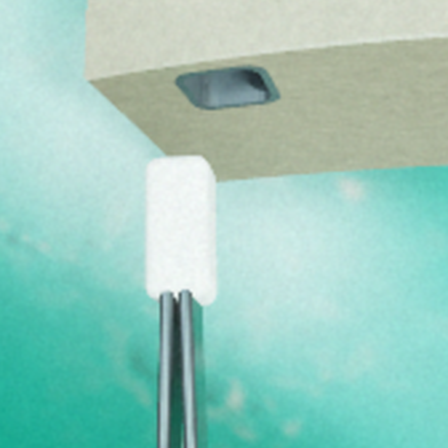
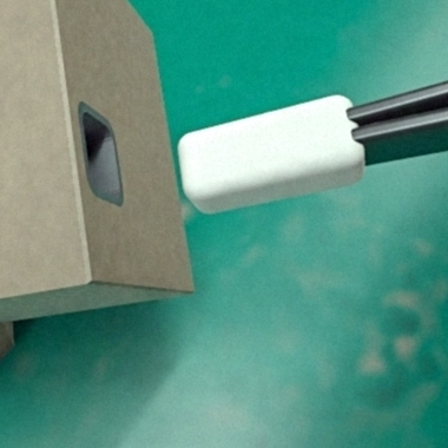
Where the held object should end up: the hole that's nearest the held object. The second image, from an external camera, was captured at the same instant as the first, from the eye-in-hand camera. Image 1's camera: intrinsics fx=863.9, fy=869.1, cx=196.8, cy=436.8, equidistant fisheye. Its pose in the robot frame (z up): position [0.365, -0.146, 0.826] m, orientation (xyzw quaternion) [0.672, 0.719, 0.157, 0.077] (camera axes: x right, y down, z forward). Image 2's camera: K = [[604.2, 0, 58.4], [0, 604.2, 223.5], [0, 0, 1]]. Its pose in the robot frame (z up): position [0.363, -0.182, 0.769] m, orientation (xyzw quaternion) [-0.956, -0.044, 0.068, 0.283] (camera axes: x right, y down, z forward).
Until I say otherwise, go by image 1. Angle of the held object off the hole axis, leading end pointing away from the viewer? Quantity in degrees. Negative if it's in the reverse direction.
-1
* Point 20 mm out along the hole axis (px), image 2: (255, 115)
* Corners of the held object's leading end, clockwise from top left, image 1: (143, 155), (206, 150), (216, 171), (157, 175)
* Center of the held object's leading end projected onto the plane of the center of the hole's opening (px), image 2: (101, 197)
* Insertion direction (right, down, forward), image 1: [0.00, -1.00, 0.03]
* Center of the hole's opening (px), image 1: (228, 88)
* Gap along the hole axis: 11.2 mm
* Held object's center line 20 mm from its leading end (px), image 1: (181, 310)
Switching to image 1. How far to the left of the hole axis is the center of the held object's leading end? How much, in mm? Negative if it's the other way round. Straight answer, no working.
+6.5
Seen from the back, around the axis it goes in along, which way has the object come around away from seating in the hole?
Clockwise
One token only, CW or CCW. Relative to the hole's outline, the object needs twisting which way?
CCW
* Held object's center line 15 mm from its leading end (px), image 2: (319, 146)
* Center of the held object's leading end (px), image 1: (181, 163)
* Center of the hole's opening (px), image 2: (102, 155)
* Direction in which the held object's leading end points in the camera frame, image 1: [-0.01, -1.00, 0.02]
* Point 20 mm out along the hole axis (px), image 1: (230, 226)
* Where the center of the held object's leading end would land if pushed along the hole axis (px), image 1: (181, 88)
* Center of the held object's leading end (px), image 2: (186, 177)
